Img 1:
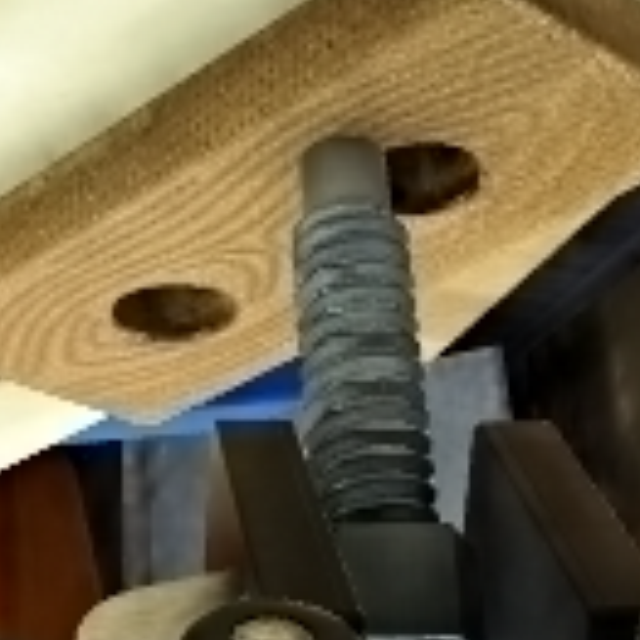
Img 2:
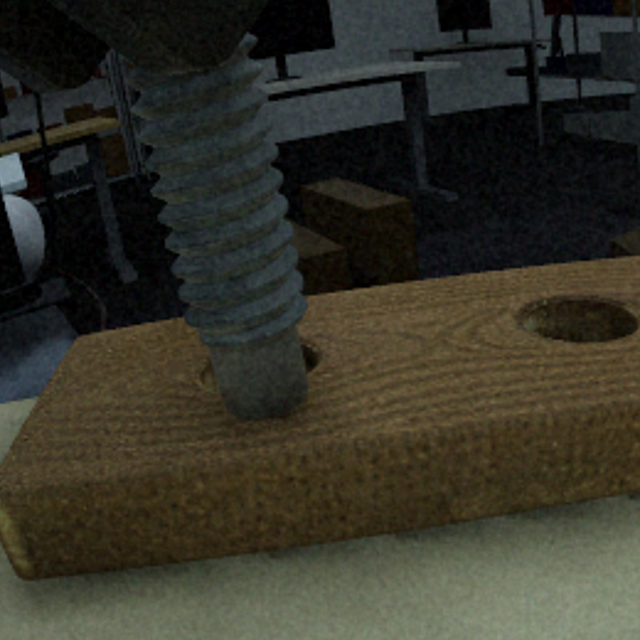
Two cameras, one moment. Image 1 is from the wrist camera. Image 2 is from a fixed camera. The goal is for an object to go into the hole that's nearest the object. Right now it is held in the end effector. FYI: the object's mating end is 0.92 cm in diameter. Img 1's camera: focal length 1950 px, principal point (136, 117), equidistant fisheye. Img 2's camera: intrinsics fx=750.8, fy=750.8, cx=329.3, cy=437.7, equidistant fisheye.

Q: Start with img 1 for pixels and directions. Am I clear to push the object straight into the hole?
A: No. Tilt the object's rear end 3 deg further from the camera, pivoting on its leading end. Shift the object 7 mm to the right and 7 mm further from the camera. Then guide it straight in.
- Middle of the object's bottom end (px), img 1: (341, 156)
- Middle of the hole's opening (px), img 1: (416, 180)
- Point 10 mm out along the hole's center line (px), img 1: (427, 268)
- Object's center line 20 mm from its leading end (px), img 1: (358, 337)
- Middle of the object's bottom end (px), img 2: (266, 398)
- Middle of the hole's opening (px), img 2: (257, 363)
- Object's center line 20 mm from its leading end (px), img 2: (221, 200)
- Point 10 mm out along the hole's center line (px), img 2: (240, 276)
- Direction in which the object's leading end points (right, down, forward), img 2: [0.16, 0.83, 0.54]
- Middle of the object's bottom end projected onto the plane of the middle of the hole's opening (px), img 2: (267, 402)
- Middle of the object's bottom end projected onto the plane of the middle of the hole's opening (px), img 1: (341, 153)
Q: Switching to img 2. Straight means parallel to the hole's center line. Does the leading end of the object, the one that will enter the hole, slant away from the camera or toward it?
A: away
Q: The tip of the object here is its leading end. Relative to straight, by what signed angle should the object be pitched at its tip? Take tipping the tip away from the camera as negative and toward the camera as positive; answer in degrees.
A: +2°
